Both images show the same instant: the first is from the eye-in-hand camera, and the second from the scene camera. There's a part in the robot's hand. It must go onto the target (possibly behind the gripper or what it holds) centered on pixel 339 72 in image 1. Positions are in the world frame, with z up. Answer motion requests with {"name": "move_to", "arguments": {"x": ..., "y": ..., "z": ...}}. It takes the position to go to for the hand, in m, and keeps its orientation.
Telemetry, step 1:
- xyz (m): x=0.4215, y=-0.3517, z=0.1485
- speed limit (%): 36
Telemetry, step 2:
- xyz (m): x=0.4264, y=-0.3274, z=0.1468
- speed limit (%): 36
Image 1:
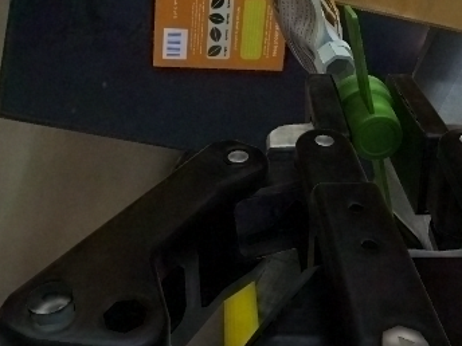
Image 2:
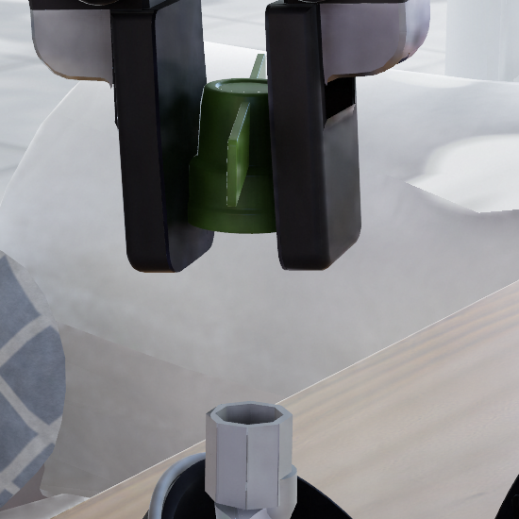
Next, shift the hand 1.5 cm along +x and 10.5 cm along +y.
{"name": "move_to", "arguments": {"x": 0.4414, "y": -0.2224, "z": 0.1468}}

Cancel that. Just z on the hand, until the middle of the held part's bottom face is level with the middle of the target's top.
{"name": "move_to", "arguments": {"x": 0.4264, "y": -0.3274, "z": 0.1185}}

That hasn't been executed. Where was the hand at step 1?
x=0.4215, y=-0.3517, z=0.1485
